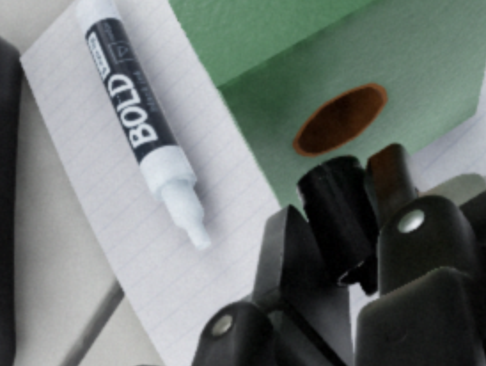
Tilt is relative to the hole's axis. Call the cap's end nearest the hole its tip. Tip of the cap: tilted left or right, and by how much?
Right by 5°
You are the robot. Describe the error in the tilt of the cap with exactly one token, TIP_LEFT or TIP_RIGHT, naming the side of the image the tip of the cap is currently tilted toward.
TIP_RIGHT
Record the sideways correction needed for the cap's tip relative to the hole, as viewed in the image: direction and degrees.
Left, 5°
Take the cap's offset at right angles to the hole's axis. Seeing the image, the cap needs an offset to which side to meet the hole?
The right
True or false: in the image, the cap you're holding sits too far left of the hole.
True
